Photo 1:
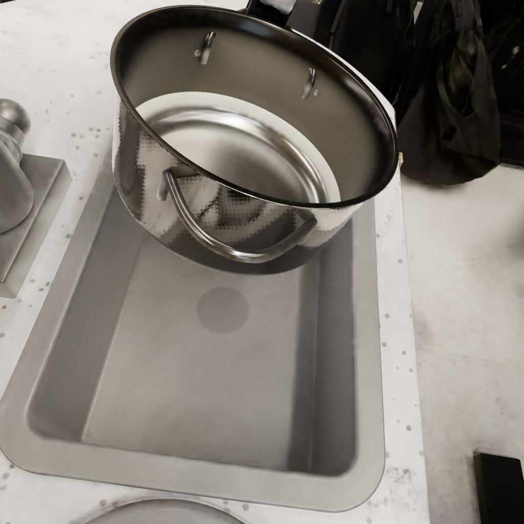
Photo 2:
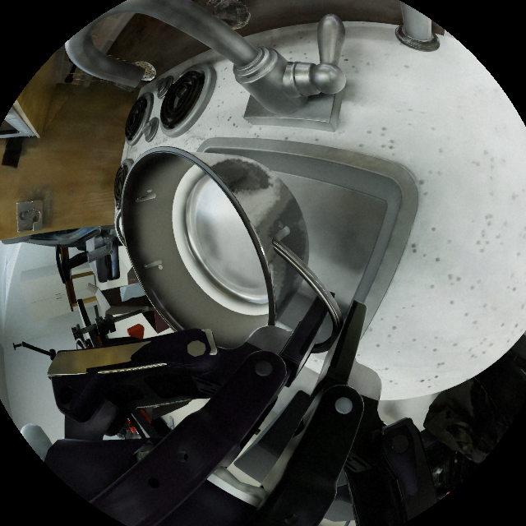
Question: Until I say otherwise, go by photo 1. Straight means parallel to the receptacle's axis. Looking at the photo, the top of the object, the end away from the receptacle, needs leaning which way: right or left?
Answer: left

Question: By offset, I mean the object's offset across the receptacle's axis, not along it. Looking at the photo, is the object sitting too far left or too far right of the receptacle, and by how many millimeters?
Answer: Too far left, 2 mm

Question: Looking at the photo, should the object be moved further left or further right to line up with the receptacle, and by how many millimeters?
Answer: Further right, 2 mm

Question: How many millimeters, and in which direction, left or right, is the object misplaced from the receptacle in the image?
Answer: 2 mm, left

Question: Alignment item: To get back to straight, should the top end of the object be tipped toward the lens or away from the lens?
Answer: The top end should be tipped 3° toward the lens.

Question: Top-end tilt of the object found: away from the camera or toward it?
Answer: The top end is tilted 3° away from the camera.

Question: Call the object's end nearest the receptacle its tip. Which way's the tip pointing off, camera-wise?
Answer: Toward the camera.

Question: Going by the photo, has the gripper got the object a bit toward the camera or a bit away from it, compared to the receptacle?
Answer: A bit away from the camera, 12 mm.

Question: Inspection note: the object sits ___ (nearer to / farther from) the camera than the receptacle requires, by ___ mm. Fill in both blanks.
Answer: Farther from, 12 mm

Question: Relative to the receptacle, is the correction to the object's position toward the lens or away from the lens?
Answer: Toward the lens
